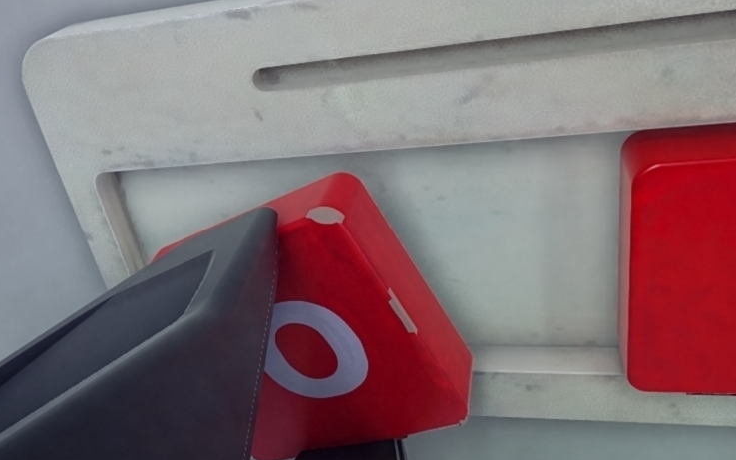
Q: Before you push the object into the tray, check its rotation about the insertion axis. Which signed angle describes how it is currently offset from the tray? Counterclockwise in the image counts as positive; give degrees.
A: +21.1°
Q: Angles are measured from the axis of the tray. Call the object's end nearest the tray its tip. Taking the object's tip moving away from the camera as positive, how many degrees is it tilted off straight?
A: -2.2°
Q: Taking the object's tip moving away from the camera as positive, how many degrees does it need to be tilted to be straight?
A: 2.2°
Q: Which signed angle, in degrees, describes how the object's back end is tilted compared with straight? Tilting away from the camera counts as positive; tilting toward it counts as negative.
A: +2.2°
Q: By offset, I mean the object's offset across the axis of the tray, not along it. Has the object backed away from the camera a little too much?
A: Yes
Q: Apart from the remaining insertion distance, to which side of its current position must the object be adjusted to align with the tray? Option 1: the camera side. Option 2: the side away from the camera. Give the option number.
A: 1
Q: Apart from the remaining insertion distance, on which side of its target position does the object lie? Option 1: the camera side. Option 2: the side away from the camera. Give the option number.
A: 2
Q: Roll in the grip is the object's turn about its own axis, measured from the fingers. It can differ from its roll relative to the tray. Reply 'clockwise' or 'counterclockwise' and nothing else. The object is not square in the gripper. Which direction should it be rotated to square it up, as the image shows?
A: clockwise
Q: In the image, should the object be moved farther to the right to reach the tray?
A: Yes
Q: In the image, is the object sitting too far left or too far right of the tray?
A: Left
